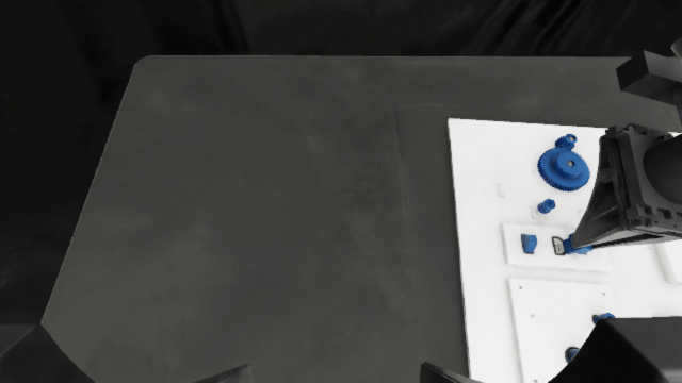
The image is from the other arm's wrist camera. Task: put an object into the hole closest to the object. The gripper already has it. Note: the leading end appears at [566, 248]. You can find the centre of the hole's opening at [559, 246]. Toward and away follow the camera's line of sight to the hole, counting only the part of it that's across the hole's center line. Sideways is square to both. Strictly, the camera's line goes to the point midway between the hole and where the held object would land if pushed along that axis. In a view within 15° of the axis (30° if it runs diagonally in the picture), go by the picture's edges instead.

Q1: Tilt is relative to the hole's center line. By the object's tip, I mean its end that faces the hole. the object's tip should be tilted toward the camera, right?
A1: no

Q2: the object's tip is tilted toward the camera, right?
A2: yes

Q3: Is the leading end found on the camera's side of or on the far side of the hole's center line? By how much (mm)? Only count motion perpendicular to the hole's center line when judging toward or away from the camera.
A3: 4.9 mm to the far side

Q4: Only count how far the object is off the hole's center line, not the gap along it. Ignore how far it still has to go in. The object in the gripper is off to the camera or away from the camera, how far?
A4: Away from the camera, 4.9 mm.
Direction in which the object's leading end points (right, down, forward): [-0.24, 0.48, 0.85]
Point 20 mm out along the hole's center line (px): [569, 240]
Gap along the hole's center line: 1.6 mm
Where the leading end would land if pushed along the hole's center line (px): [565, 248]
